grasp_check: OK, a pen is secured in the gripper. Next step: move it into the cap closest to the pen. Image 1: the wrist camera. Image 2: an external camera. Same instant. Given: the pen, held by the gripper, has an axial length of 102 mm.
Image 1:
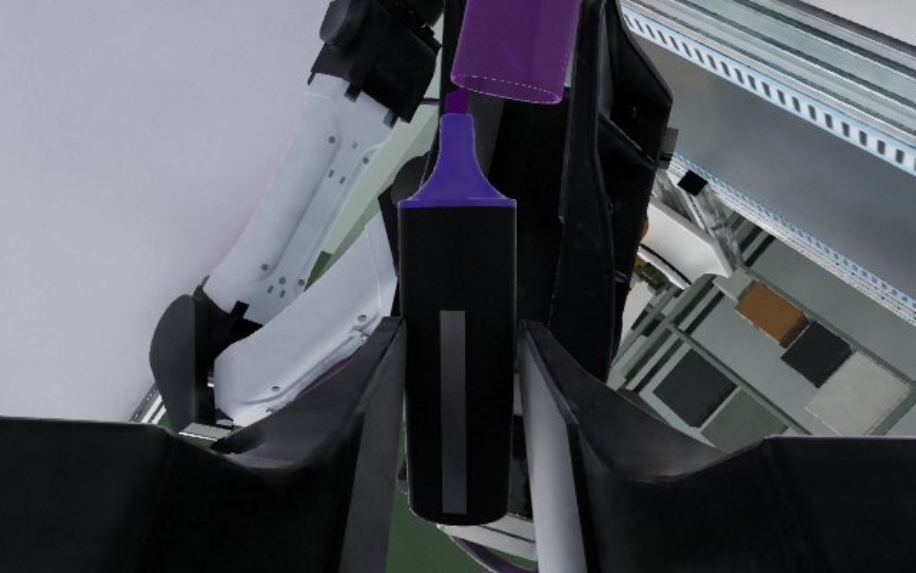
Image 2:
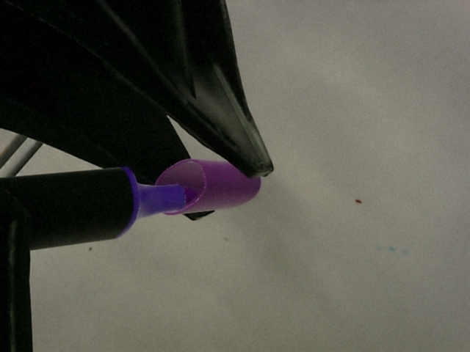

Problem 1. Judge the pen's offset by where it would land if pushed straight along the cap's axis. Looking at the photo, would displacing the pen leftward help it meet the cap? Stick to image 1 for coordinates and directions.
No

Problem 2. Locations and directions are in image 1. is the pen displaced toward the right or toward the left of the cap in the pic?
toward the left

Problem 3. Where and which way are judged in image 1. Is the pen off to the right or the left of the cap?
It's off to the left.

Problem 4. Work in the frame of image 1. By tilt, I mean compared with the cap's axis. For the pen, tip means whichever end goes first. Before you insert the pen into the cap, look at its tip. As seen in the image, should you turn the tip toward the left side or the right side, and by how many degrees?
The right side, 12.0 degrees

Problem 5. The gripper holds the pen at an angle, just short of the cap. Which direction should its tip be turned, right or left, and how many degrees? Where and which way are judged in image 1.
Right, 12.0 degrees

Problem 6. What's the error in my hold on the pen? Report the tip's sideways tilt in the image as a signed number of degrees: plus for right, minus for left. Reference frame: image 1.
-12.0°

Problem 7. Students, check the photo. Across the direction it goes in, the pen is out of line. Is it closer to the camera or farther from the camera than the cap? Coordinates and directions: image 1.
Closer

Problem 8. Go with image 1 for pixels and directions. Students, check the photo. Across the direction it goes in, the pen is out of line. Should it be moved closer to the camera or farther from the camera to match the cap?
Farther
